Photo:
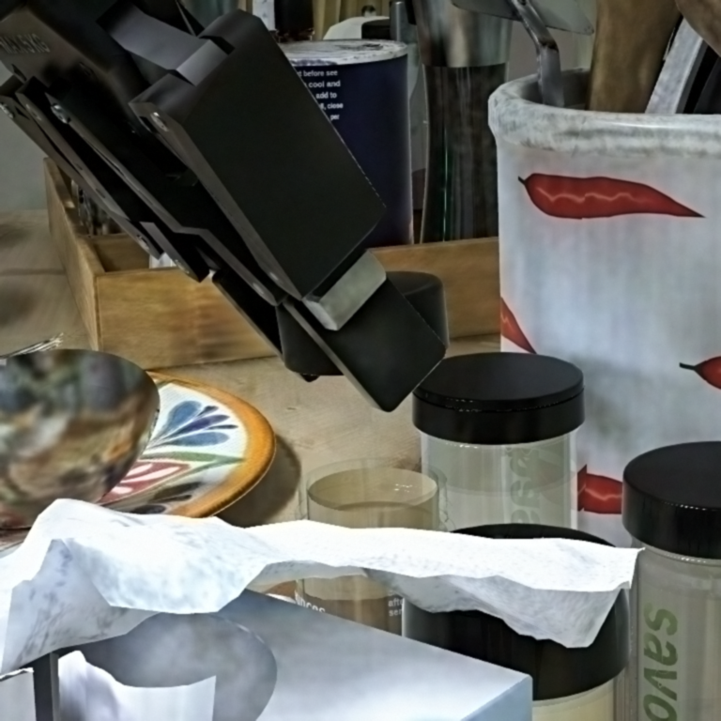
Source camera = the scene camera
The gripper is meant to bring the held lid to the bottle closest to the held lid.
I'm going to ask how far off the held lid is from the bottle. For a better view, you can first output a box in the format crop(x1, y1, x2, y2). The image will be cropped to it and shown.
crop(250, 290, 540, 580)
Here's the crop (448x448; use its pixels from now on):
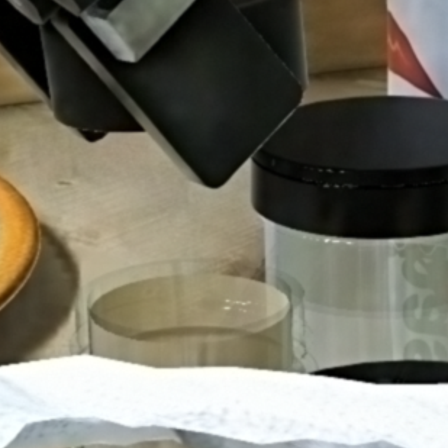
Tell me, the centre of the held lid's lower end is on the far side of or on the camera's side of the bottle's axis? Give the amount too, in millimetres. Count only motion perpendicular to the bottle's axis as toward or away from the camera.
Camera's side, 0.1 mm
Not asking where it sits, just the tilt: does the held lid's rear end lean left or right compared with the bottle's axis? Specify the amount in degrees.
Left, 5 deg
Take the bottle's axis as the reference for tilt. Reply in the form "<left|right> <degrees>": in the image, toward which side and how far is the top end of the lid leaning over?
left 5
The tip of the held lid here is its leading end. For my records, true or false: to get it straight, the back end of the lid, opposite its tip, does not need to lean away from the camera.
True
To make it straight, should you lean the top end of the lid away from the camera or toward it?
toward
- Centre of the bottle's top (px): (189, 296)
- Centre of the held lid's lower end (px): (180, 99)
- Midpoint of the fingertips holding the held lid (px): (192, 125)
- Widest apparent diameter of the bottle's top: 228 px
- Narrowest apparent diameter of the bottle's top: 78 px
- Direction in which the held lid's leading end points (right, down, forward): [0.12, 0.97, 0.23]
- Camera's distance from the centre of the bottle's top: 46.6 cm
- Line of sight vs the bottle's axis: 70 deg
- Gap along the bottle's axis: 33.1 mm
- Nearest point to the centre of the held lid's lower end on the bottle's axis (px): (181, 99)
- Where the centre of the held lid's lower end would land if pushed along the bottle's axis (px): (188, 296)
